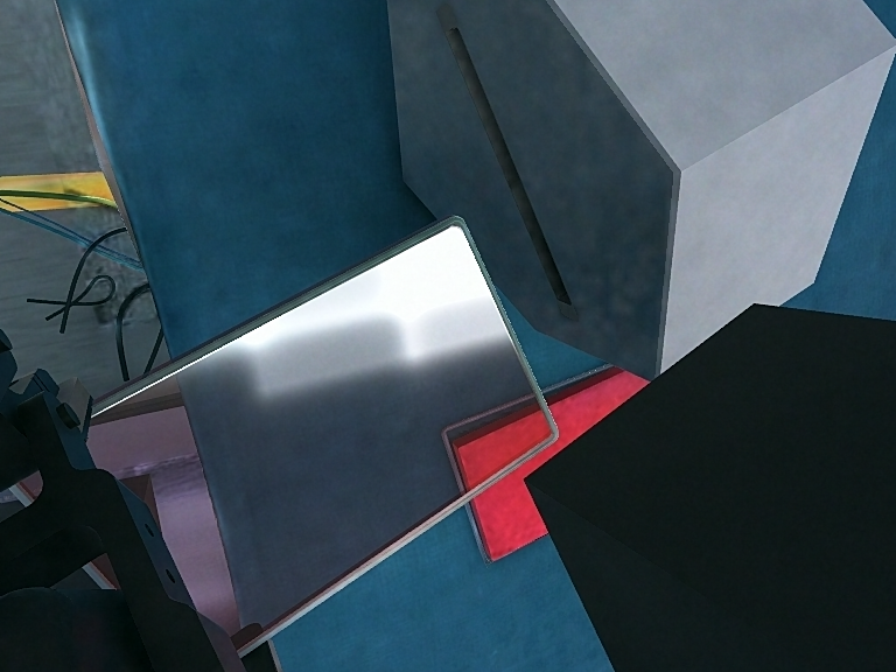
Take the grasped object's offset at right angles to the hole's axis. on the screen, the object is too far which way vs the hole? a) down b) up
a
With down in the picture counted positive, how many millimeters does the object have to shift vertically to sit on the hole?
-36 mm
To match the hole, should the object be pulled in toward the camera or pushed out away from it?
Pulled in
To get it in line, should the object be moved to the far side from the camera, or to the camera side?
To the camera side, 14 mm.
